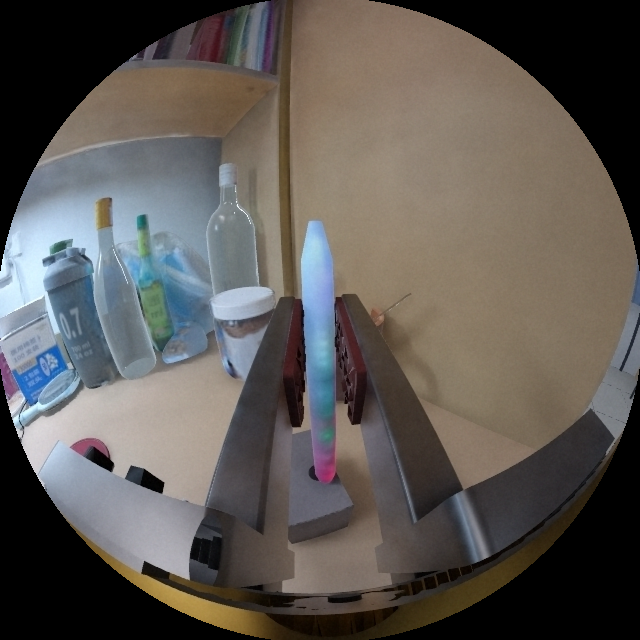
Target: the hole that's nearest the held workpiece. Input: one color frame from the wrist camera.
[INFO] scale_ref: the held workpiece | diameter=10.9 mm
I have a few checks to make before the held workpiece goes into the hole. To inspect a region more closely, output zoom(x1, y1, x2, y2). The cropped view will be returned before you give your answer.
zoom(270, 420, 370, 520)
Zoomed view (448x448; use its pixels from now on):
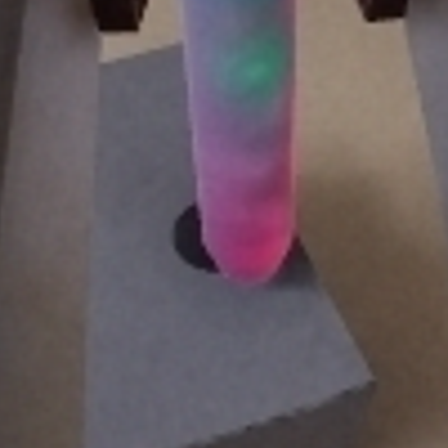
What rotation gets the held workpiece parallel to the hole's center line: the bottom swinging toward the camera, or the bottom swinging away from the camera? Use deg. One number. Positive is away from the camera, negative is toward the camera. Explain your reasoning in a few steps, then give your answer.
If it were straight, the held workpiece would be seen about 27° from end-on
It's seen about 32° from end-on
Its tail end leans 32 - 27 = 5° away from the camera, so its bottom points toward the camera
Answer: 5
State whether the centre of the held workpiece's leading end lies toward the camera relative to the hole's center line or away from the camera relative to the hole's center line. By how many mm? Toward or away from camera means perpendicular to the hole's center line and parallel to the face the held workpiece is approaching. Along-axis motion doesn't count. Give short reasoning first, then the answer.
Bottom at [248, 258], hole at [217, 234]
Gap along the axis ≈ 2.7 mm
Pushed straight in, it lands at [248, 267]
Its miss has a component of 33.6 px toward the camera
Scale that way ≈ 6.37 px/mm
Offset = 33.6 / 6.37 = 5.3 mm
Answer: Toward, 5.3 mm
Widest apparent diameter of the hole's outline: 90 px
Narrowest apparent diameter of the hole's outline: 73 px
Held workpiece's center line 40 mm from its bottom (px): [240, 54]
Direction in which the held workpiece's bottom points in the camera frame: [0.04, 0.95, 0.30]
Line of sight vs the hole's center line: 28 degrees
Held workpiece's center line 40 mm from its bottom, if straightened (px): [245, 80]
